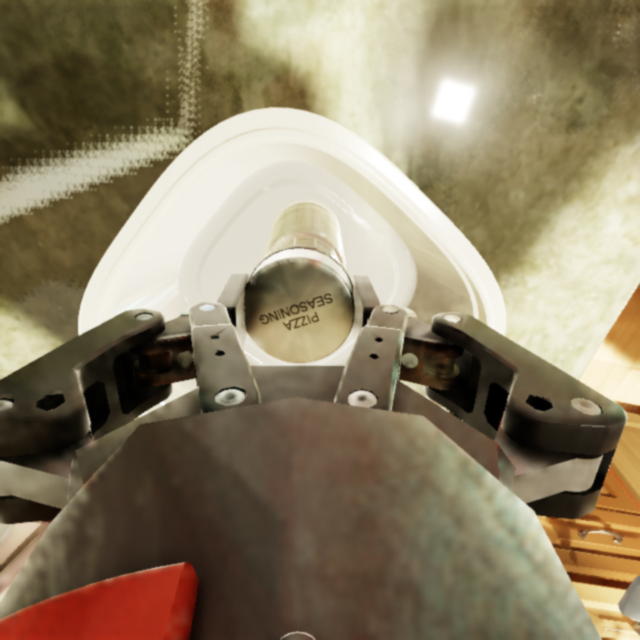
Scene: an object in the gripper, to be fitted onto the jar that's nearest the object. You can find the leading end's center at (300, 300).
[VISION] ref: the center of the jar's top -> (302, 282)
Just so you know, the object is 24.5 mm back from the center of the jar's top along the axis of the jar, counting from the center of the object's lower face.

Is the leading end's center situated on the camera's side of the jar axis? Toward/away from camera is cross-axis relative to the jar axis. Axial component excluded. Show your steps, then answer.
Leading end at (300, 300), jar at (302, 282)
Gap along the axis ≈ 24.5 mm
Pushed straight on, it lands at (302, 277)
Its miss has a component of 4.9 px towards the camera
Scale that way ≈ 2.02 px/mm
Offset = 4.9 / 2.02 = 2.4 mm
Answer: yes
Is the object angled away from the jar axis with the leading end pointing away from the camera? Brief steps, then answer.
If it were straight, the object would be seen about 25° from end-on
It's seen about 20° from end-on
Its back end leans 25 - 20 = 5° towards the camera, so its leading end points away from the camera
Answer: yes
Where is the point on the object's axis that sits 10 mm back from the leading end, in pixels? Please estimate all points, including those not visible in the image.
(298, 308)
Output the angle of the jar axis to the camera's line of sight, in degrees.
23
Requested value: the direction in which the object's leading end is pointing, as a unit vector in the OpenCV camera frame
[0.02, -0.38, 0.93]
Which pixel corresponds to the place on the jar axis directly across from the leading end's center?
(301, 305)
